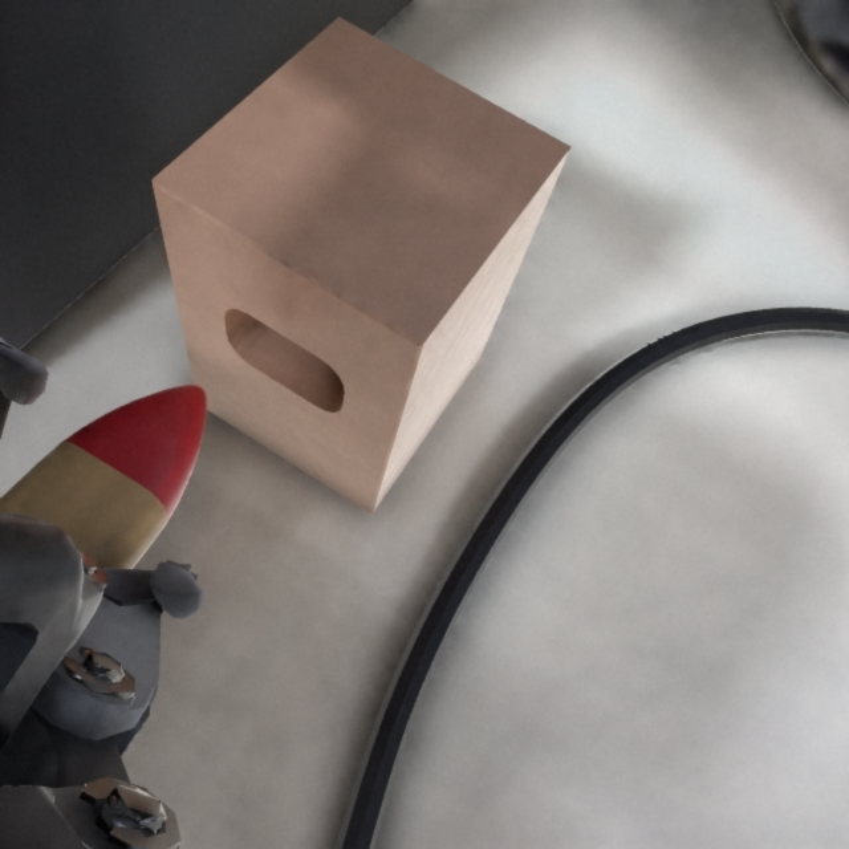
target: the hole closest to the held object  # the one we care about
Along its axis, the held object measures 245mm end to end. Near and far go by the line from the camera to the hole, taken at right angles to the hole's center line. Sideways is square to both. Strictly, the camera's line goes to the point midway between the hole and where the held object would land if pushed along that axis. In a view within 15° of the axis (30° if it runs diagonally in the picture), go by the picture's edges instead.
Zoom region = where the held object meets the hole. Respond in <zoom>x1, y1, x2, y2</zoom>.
<zoom>0, 140, 460, 600</zoom>
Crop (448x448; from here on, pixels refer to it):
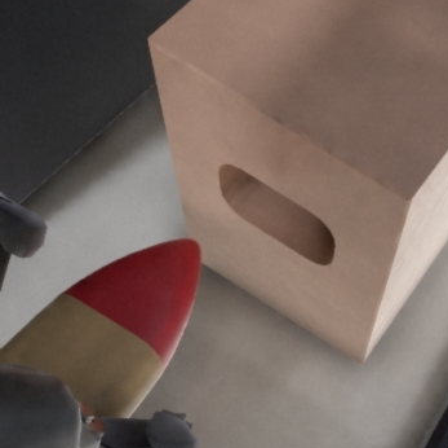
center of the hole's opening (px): (276, 216)
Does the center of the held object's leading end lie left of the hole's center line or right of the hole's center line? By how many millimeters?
8.9 mm left
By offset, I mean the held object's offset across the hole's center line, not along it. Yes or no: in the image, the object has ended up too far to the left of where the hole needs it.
Yes
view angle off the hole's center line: 65.3°
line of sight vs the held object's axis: 65.5°
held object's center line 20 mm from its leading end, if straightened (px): (127, 317)
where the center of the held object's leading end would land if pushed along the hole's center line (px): (239, 193)
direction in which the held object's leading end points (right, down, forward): [0.47, -0.70, 0.54]
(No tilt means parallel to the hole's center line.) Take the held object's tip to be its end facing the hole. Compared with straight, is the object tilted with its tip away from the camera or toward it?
It's tilted with its tip away from the camera.
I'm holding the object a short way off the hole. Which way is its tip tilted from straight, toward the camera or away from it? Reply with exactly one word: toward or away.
away
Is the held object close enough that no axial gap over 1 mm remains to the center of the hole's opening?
no
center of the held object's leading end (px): (194, 243)
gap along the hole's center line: 15.1 mm
